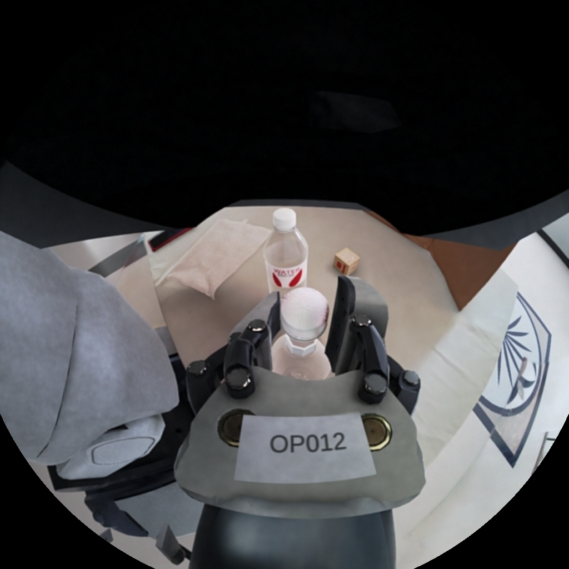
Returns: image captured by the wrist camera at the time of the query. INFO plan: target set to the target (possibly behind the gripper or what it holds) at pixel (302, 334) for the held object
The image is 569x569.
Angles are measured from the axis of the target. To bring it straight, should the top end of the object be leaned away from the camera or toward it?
Lean it 5 degrees away from the camera.
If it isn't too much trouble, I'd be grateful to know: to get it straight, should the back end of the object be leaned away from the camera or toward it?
Away
